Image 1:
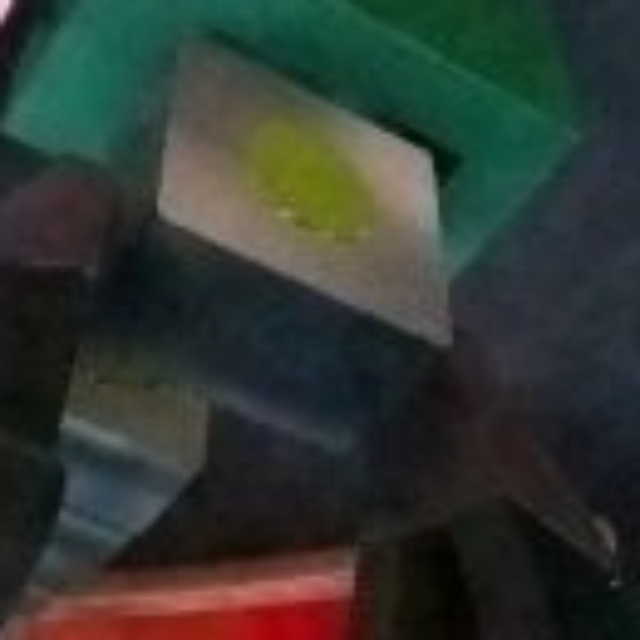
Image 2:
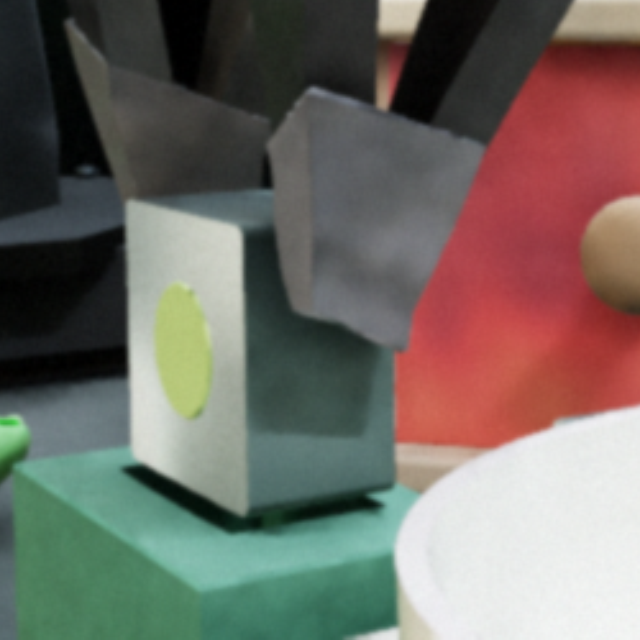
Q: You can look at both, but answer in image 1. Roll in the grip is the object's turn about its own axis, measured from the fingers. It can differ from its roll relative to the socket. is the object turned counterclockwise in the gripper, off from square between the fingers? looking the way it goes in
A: yes
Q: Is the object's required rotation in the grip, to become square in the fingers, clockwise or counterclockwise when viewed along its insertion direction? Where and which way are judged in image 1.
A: Clockwise
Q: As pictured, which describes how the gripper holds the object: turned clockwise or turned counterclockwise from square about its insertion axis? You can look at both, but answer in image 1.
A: It's held turned counterclockwise from square.
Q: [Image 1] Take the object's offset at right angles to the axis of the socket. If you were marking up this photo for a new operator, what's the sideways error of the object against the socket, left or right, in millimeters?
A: Left, 4 mm
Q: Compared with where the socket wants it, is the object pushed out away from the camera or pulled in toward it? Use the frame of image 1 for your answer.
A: Pulled in
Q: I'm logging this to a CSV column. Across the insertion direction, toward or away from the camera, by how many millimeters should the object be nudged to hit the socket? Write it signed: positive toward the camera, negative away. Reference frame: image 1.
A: -3
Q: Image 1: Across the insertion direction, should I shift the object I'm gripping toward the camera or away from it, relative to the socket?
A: I should shift it away from the camera.
